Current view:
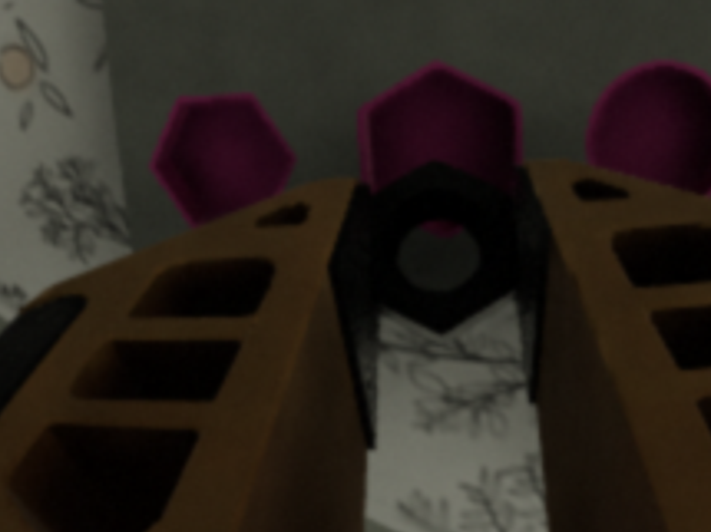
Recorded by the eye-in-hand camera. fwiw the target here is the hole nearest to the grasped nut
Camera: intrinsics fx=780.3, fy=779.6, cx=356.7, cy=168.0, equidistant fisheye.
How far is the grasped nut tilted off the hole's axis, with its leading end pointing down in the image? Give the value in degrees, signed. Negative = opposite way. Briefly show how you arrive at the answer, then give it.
Leading end at [439, 263]
10 mm back along its center line: [437, 244]
If it were straight, that would be at [438, 294]
The difference has a component of 45.1 px up in the image
At about 8.67 px/mm, that's 45.1 / 8.67 = 5.2 mm
Its rear end leans asin(5.2 / 10) = 31° that way, so its leading end points down in the image
So: 31
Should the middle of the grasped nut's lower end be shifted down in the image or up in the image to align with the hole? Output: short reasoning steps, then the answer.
Leading end at [439, 263], hole at [441, 151]
Gap along the axis ≈ 17.2 mm
Pushed straight in, it lands at [441, 223]
Its miss has a component of 72.0 px down in the image
Scale that way ≈ 6.93 px/mm
Offset = 72.0 / 6.93 = 10.4 mm
So: up
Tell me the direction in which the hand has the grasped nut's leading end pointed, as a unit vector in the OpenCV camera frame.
[0.12, 0.33, 0.94]
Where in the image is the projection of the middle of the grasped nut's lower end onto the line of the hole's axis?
[439, 179]
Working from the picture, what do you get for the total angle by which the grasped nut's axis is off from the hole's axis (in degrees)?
31
